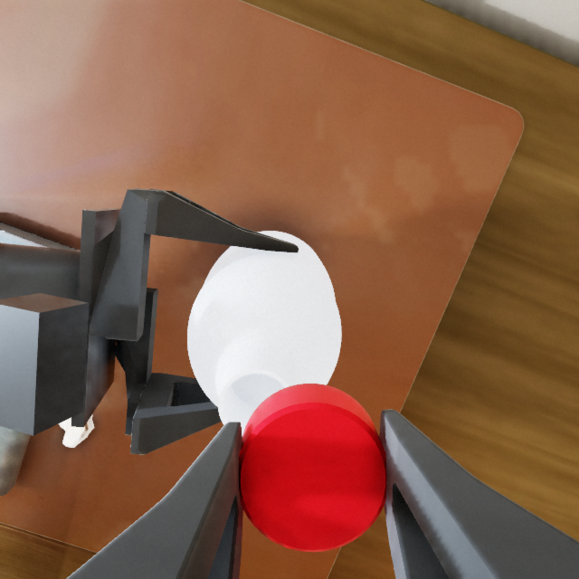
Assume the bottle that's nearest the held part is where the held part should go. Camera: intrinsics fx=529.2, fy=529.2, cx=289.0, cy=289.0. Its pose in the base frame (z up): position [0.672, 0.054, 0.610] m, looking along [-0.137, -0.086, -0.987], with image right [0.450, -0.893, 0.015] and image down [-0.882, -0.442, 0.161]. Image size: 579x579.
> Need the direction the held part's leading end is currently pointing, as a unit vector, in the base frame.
[-0.07, -0.05, -1.00]

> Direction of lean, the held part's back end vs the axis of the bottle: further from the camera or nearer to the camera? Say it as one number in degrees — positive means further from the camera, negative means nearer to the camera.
-5

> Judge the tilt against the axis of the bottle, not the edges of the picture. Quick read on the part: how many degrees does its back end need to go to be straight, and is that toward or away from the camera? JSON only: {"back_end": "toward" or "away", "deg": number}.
{"back_end": "away", "deg": 5}

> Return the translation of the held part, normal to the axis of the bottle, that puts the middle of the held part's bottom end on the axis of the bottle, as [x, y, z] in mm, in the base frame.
[-14.6, 8.8, 0.0]

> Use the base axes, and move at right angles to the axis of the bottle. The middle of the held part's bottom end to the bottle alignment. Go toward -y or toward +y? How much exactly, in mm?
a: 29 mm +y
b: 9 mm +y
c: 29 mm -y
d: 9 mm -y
b

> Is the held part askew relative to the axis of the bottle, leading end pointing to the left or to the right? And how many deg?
Right, 1 degree

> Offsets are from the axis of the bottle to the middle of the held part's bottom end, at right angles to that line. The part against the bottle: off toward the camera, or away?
toward the camera

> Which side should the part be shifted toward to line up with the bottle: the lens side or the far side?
the far side
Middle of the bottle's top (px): [256, 406]
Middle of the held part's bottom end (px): [309, 450]
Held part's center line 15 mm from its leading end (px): [312, 479]
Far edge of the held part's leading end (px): [308, 517]
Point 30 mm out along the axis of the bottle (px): [251, 449]
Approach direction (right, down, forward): [-0.01, -0.16, 0.99]
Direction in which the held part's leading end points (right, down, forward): [0.00, -0.07, 1.00]
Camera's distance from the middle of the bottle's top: 17.4 cm
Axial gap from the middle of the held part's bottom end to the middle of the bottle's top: 49 mm
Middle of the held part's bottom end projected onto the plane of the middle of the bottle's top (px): [301, 379]
